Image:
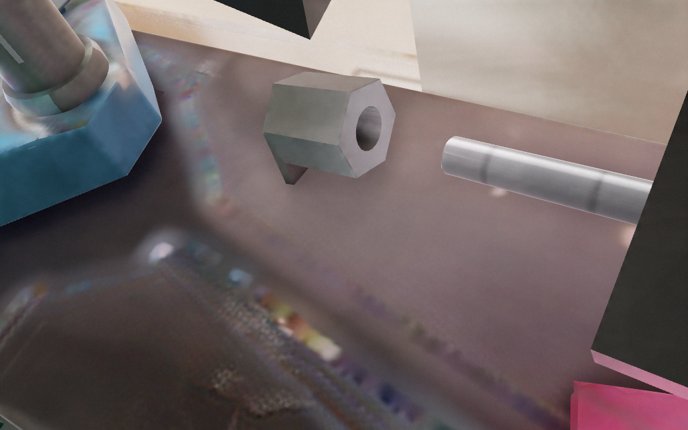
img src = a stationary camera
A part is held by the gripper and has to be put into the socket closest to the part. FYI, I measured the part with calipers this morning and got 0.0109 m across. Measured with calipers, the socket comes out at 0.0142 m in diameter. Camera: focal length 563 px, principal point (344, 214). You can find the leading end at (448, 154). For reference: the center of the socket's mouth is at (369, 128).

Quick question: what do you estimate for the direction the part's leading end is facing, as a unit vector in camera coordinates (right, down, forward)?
[-0.80, -0.28, 0.52]
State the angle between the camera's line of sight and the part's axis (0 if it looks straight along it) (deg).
67°
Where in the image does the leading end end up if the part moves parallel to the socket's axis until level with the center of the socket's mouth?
(363, 140)
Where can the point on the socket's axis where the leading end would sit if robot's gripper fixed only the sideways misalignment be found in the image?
(454, 142)
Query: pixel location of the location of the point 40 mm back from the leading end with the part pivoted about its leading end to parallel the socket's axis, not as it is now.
(596, 179)
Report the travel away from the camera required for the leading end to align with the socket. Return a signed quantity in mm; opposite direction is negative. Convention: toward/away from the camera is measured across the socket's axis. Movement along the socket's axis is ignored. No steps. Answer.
2.2
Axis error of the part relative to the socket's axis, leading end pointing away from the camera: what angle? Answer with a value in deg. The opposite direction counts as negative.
-2
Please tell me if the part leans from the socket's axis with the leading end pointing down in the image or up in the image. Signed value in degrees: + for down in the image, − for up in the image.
-4
